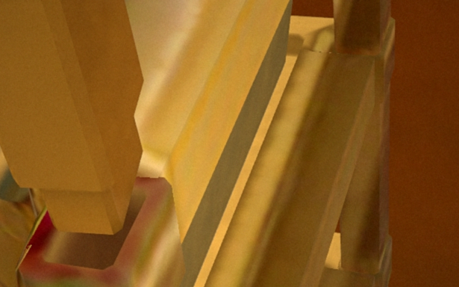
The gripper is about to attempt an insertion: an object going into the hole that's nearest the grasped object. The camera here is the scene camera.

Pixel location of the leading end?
x=98, y=187
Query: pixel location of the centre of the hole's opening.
x=95, y=224
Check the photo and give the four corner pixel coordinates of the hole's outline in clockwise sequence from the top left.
x=82, y=181, x=151, y=189, x=110, y=271, x=37, y=261
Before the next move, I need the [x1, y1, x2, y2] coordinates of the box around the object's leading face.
[51, 142, 144, 235]
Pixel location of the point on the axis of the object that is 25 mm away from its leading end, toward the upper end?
x=74, y=110
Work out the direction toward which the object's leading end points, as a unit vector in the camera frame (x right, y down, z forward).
[0.17, 0.60, 0.78]
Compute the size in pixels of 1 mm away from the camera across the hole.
2.9
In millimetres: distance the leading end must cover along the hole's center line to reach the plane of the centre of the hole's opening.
5 mm
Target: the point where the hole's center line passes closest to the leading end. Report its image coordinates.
x=92, y=207
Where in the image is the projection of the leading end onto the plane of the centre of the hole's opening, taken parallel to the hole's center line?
x=102, y=203
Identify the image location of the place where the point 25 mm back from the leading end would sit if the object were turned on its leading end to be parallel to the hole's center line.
x=79, y=97
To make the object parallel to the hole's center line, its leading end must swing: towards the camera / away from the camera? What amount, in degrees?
towards, 9°
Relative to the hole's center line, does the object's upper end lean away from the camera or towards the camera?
towards
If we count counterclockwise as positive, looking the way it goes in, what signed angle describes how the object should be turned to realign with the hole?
-6°
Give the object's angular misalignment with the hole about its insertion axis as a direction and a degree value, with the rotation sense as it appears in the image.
anticlockwise 6 deg
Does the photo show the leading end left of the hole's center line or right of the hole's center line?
right
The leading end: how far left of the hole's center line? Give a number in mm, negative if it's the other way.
-2
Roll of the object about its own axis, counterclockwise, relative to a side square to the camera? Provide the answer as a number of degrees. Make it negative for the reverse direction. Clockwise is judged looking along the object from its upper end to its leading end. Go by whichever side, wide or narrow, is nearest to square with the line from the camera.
-27
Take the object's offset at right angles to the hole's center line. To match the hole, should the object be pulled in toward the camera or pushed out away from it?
Pulled in
